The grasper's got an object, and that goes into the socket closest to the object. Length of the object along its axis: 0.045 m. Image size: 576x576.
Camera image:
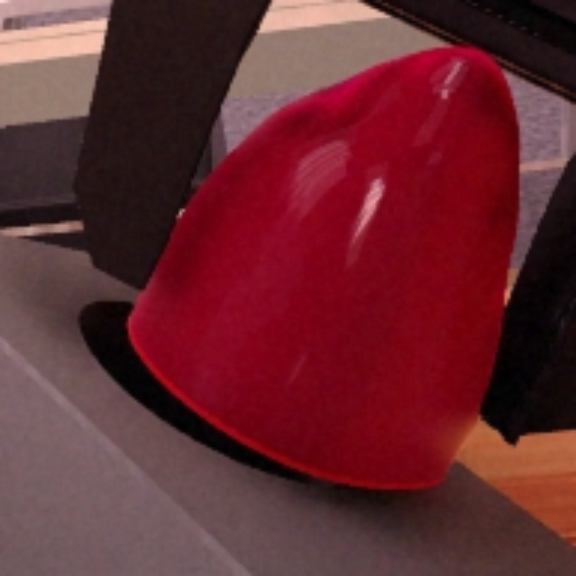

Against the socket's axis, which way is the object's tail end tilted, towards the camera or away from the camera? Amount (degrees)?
1 degree towards

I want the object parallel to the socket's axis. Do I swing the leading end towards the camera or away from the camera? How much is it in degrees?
1 degree towards

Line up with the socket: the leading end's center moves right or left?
left

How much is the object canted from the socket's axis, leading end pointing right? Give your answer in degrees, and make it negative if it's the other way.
0

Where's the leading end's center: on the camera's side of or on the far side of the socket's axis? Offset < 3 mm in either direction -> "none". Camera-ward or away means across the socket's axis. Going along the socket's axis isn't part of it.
none
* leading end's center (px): (282, 396)
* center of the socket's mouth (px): (242, 393)
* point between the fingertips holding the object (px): (316, 335)
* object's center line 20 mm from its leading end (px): (358, 242)
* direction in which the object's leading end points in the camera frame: [-0.43, 0.89, 0.13]
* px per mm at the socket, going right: 8.6
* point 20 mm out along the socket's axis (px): (316, 241)
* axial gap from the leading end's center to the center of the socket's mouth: 2.2 mm
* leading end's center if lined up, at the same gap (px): (250, 377)
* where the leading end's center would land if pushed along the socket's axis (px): (273, 413)
